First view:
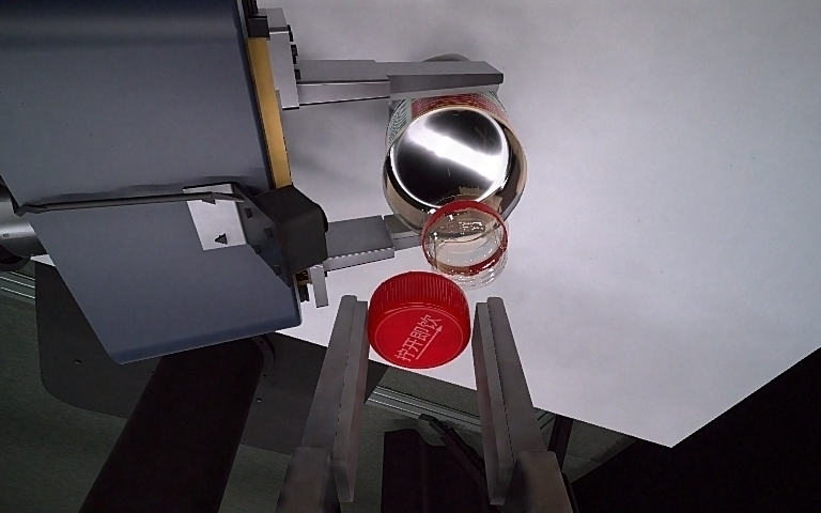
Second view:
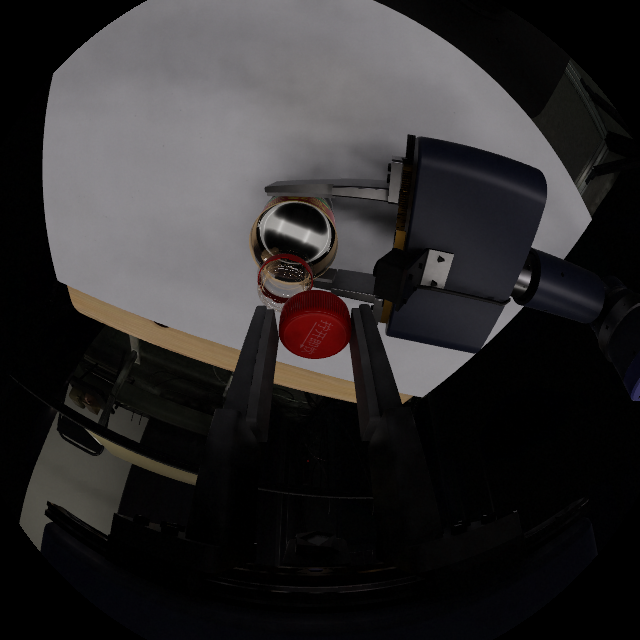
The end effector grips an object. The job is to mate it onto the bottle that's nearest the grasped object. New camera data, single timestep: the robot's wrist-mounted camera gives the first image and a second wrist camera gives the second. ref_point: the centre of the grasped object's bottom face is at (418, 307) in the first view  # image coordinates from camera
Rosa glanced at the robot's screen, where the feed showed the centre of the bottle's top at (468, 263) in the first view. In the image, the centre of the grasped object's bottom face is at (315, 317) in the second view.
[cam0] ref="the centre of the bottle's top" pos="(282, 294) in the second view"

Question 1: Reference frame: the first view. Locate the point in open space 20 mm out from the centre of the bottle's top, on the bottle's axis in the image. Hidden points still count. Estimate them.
(475, 305)

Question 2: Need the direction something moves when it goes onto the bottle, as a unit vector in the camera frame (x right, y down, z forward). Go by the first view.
[-0.01, -0.61, 0.79]

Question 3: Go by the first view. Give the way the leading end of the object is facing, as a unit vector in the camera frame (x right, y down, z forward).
[0.01, -0.62, 0.79]

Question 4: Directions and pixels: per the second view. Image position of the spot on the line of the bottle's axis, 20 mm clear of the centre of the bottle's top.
(277, 321)

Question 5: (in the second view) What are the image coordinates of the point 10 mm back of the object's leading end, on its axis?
(315, 333)

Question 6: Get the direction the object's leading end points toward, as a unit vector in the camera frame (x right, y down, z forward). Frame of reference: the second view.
[-0.01, -0.67, 0.75]

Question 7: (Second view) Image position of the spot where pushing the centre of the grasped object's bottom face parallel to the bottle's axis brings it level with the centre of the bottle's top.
(315, 291)

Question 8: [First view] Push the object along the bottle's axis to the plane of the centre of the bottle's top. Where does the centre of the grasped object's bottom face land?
(417, 267)

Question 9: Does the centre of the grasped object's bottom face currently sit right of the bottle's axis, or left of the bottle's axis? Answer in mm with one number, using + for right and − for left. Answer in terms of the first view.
-16.9

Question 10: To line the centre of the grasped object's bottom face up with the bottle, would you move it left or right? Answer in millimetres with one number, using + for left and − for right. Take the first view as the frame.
-16.9

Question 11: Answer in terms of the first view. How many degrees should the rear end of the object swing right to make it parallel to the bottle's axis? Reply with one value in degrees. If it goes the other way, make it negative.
1

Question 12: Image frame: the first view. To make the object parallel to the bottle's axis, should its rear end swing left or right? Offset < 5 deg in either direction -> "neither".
neither

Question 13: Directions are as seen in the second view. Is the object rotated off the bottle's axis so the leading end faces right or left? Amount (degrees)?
left, 1 deg

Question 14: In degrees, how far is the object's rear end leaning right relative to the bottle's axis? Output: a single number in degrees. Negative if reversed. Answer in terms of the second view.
1
